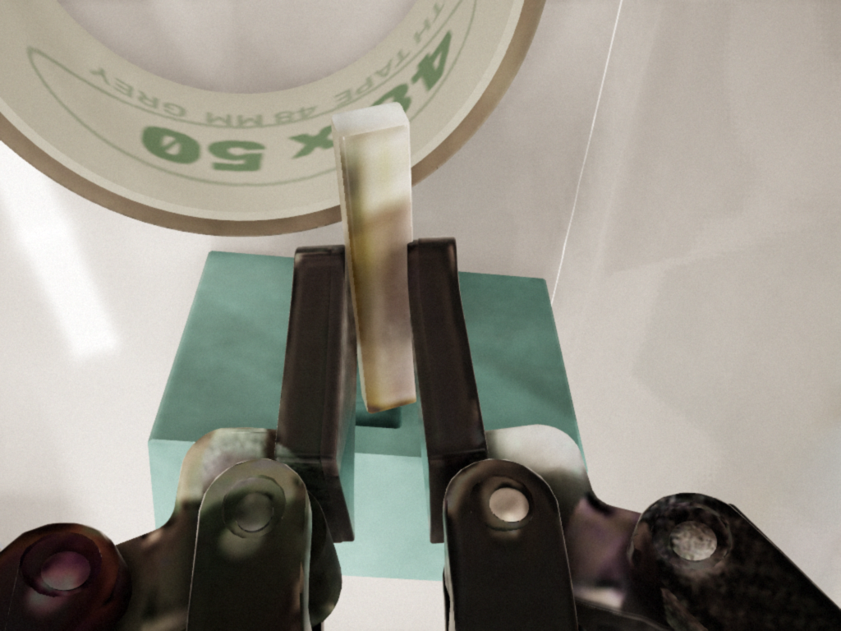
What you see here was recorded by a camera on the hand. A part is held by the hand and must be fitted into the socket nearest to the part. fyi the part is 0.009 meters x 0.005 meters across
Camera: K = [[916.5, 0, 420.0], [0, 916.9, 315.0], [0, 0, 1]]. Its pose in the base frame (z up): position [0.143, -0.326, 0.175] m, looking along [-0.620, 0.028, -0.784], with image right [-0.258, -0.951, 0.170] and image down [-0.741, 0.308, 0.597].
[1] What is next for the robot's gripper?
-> Tilt the part's back end 6° right and 14° away from the camera, pivoting on its leading end. Turn it 17° clockwise, as seen from its back end. Shift the part 2.6 mm left and 2.6 mm away from the camera. Then guide it straight in.

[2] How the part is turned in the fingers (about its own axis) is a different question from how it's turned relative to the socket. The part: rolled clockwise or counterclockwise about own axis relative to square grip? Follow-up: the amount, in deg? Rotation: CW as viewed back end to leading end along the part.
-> Counterclockwise, 15°

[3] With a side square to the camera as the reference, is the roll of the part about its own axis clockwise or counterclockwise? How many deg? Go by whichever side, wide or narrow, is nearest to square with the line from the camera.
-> Counterclockwise, 12°

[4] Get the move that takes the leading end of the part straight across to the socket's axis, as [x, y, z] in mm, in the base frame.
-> [0.7, 1.9, -3.1]

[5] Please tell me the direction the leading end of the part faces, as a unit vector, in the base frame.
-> [-0.95, 0.20, -0.22]

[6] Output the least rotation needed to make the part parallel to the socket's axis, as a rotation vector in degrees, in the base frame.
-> [5, 12, -9]
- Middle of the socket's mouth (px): (372, 414)
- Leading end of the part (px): (390, 397)
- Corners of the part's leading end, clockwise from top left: (360, 393), (411, 380), (419, 402), (368, 416)
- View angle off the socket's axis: 48°
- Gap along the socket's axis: 6.7 mm
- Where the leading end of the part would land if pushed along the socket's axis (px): (386, 426)
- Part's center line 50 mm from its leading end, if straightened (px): (422, 126)
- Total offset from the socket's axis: 3.7 mm
